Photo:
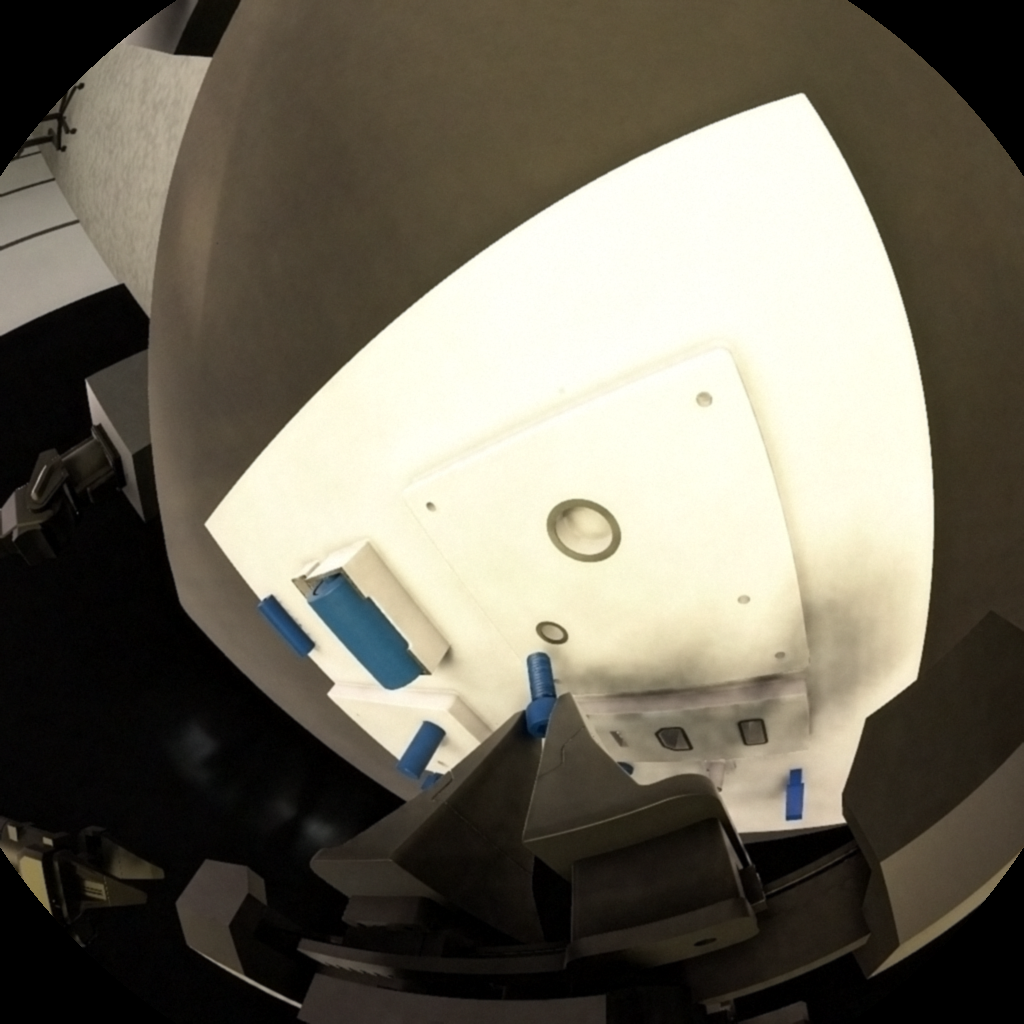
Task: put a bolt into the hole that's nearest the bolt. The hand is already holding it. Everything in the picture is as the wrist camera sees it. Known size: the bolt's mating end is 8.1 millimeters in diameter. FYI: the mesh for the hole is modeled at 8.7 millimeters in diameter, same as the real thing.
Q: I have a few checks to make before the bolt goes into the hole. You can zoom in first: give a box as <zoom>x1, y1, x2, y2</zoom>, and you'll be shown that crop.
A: <zoom>460, 580, 610, 730</zoom>
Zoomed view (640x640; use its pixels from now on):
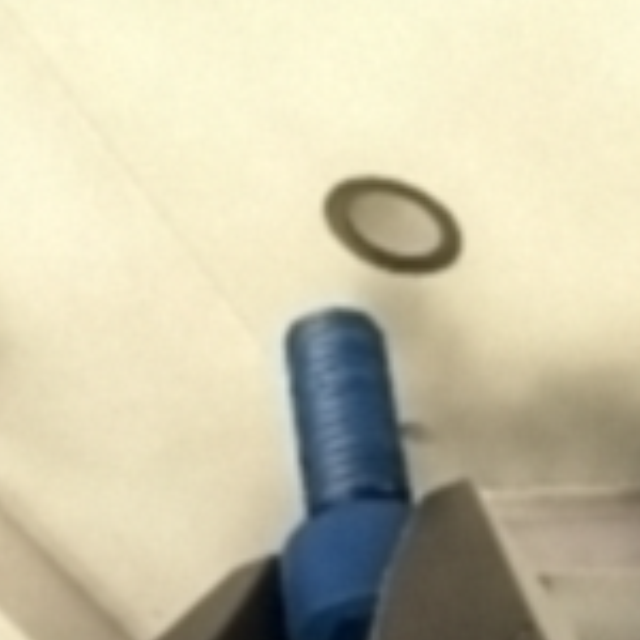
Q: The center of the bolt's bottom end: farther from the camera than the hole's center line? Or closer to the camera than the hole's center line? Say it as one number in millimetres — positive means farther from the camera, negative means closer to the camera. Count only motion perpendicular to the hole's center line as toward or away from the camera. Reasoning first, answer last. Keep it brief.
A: Leading end at (333, 338), hole at (392, 227)
Gap along the axis ≈ 13.2 mm
Pushed straight in, it lands at (385, 222)
Its miss has a component of 2.3 px closer to the camera
Scale that way ≈ 7.01 px/mm
Offset = 2.3 / 7.01 = 0.3 mm
Answer: -0.3
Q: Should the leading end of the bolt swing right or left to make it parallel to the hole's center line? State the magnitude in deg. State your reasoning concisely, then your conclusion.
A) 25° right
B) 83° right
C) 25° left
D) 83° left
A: Leading end at (333, 338)
20 mm back along its center line: (364, 541)
If it were straight, that would be at (241, 536)
The difference has a component of 113.4 px right
At about 13.38 px/mm, that's 113.4 / 13.38 = 8.5 mm
Its back end leans asin(8.5 / 20) = 25° that way, so its leading end points left
Answer: A
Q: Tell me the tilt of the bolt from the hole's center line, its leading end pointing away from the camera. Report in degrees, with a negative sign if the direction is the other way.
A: 10
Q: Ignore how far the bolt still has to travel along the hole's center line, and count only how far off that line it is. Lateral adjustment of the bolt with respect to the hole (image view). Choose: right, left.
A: Right
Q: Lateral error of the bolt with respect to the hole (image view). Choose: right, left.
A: Left
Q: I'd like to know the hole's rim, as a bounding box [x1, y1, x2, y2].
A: [343, 192, 440, 261]
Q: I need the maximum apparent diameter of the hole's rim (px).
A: 101 px
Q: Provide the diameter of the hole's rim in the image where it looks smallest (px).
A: 61 px
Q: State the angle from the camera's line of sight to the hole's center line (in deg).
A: 53°
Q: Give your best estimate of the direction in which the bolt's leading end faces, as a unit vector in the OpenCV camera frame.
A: [-0.07, -0.51, 0.86]
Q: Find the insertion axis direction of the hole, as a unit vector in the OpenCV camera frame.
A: [0.38, -0.53, 0.76]
